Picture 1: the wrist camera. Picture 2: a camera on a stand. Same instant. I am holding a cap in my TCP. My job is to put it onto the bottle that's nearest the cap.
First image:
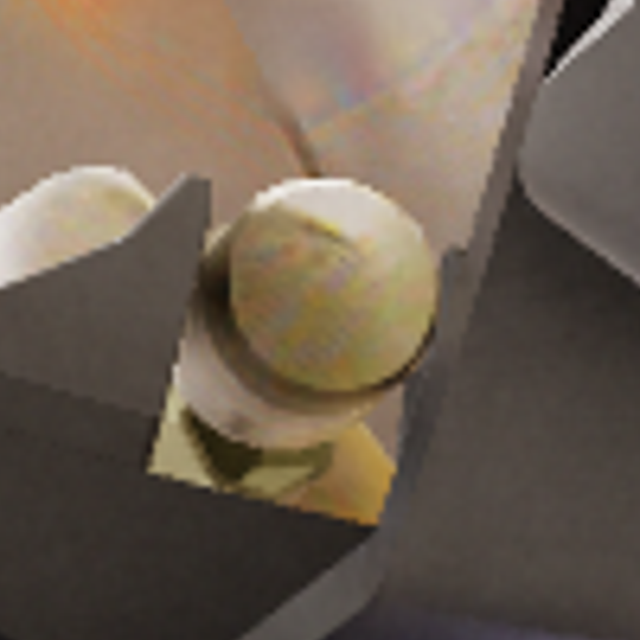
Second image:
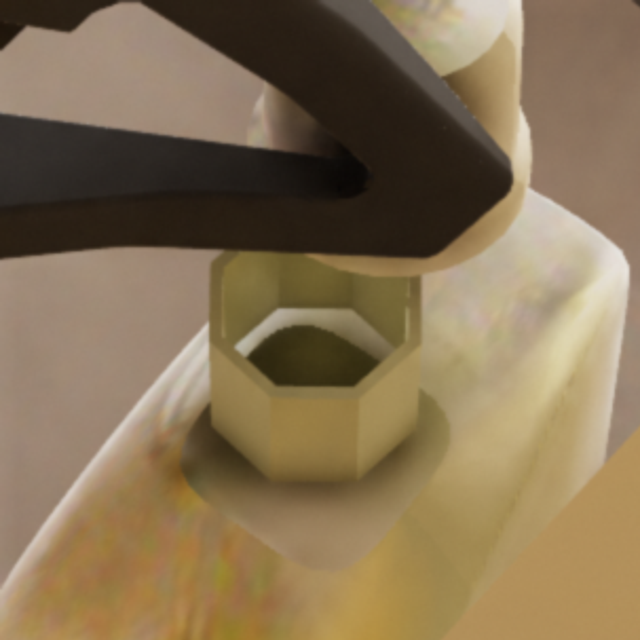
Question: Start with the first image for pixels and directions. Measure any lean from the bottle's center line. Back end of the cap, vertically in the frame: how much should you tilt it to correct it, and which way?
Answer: 7°, down

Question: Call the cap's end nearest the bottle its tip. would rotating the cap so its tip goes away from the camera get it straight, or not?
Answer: no

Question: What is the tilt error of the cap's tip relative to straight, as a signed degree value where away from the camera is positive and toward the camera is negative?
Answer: +10°

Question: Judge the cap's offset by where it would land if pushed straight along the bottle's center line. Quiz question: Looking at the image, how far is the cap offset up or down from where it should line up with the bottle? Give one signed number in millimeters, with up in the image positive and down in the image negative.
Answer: +10.4 mm

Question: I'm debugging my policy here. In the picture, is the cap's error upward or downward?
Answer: Upward

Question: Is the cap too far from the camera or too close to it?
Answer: Too close to the camera, by 3.2 mm.

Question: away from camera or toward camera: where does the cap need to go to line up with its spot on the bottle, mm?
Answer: away from camera, 3.2 mm

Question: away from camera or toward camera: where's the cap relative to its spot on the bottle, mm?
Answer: toward camera, 3.2 mm
